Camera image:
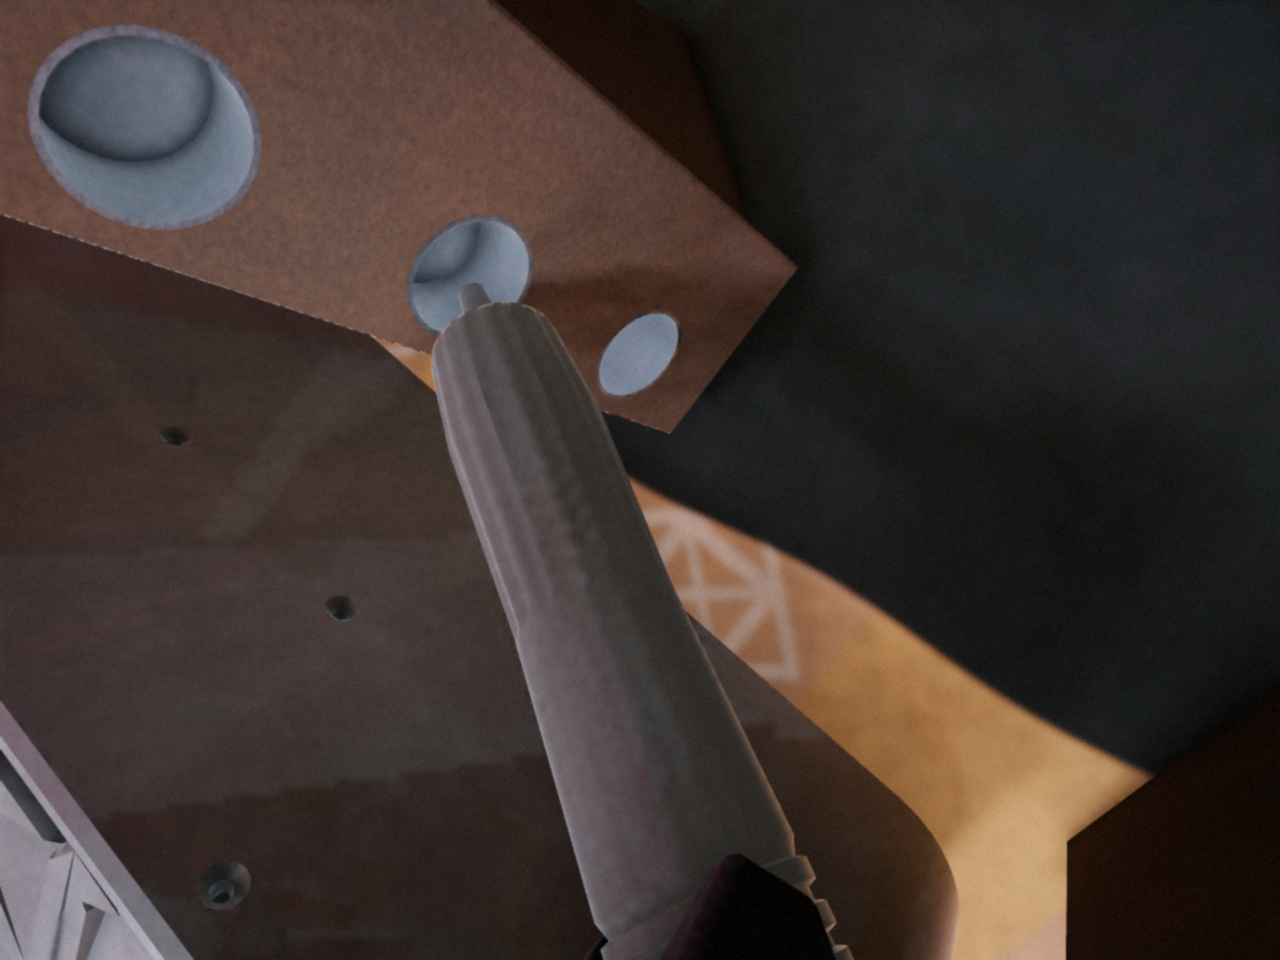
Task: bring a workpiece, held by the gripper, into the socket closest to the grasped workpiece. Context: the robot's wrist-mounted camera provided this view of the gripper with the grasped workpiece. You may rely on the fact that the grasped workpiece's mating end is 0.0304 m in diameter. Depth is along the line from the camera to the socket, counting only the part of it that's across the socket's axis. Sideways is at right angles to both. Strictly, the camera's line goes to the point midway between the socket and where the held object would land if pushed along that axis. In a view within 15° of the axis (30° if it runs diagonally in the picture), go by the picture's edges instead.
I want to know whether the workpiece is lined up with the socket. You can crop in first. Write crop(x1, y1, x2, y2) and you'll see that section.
crop(230, 130, 810, 710)
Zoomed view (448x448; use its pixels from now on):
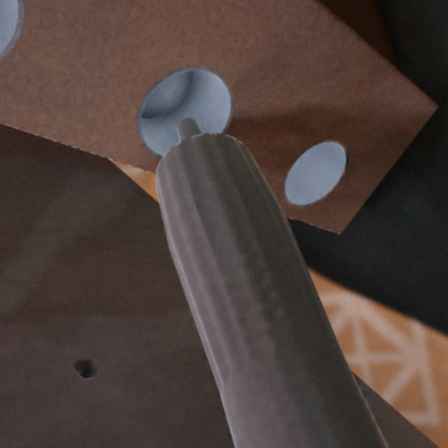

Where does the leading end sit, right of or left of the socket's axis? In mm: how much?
Left, 2.3 mm

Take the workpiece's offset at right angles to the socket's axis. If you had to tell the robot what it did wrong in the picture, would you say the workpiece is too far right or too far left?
I'd say it's too far left.

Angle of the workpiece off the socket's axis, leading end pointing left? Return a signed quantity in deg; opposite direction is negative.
-14

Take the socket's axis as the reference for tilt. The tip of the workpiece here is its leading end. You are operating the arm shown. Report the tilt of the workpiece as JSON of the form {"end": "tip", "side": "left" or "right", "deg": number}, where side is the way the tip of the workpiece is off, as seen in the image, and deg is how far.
{"end": "tip", "side": "right", "deg": 14}

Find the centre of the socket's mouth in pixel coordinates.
[187, 115]

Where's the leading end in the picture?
[187, 127]

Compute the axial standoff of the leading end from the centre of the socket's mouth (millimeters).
5.2 mm

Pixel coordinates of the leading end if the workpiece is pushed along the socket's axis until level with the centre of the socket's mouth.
[180, 118]

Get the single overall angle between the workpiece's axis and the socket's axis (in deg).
14°
